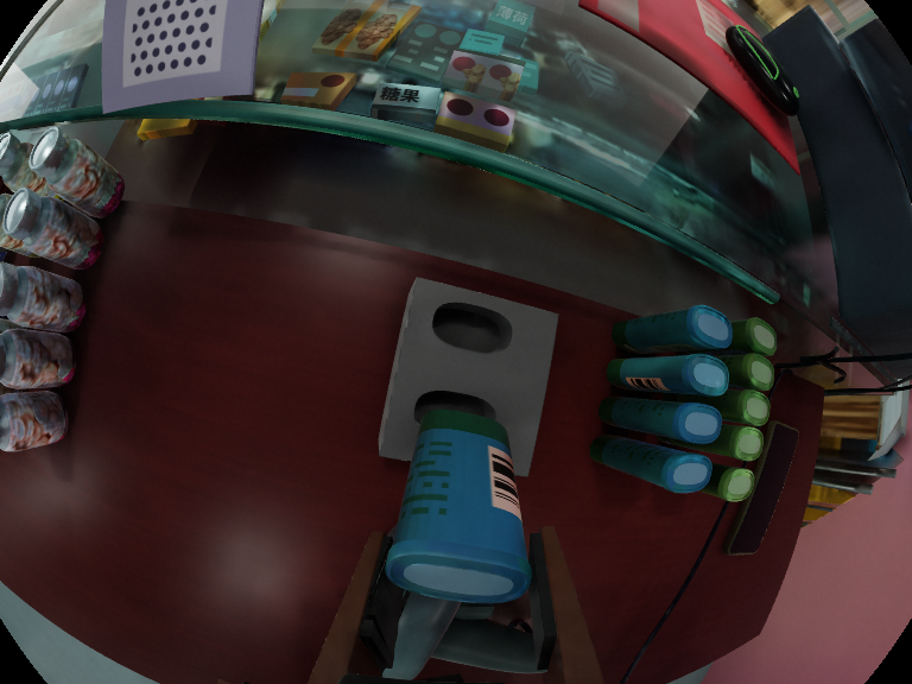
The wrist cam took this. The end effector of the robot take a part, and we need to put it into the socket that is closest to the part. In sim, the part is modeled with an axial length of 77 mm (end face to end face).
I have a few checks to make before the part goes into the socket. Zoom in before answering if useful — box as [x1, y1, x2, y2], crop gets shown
[340, 340, 670, 670]
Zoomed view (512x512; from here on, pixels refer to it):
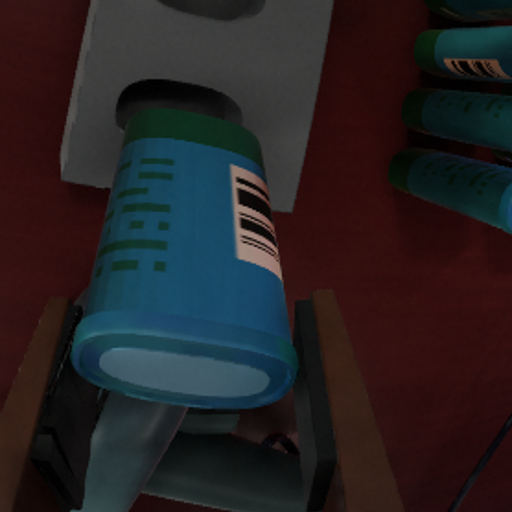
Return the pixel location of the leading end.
(192, 145)
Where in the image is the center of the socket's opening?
(180, 118)
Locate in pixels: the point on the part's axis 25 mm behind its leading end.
(191, 199)
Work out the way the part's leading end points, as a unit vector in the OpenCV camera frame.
[0.03, -0.31, 0.95]
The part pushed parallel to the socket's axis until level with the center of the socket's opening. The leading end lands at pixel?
(180, 137)
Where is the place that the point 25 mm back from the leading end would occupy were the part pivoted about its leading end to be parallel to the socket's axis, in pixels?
(217, 163)
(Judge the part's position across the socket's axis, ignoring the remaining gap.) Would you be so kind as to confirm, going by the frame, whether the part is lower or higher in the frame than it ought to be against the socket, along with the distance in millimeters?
Lower, 5.9 mm
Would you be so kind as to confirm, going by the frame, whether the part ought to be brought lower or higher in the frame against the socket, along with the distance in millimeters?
Higher, 5.9 mm
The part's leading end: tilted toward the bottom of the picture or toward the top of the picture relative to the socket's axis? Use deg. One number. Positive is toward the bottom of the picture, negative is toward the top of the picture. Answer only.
-22
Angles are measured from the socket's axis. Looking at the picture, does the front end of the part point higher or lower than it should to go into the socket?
higher
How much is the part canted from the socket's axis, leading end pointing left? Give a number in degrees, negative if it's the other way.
-14
